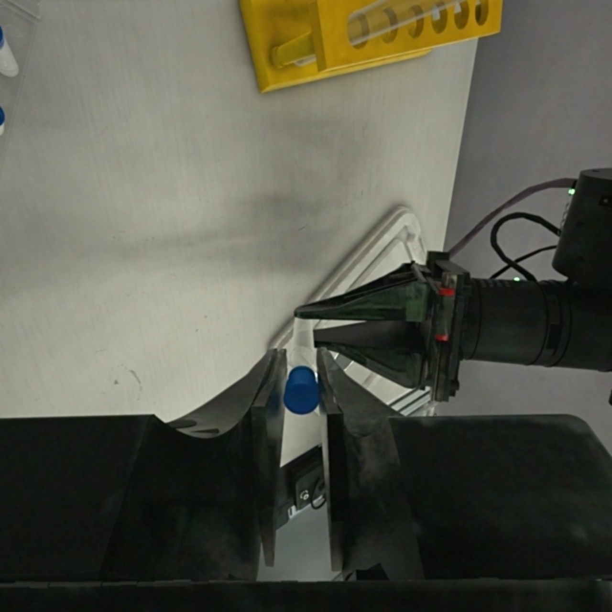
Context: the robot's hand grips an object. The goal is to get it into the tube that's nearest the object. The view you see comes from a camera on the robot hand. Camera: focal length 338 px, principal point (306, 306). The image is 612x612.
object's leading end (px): (302, 376)
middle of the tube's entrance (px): (302, 357)
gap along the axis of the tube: 29.3 mm
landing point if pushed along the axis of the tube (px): (302, 349)
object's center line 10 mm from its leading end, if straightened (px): (301, 388)

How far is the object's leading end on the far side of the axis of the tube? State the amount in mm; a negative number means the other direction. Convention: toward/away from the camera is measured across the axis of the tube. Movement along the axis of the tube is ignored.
-4.6

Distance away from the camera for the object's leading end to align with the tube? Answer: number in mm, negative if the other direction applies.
4.6
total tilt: 3°
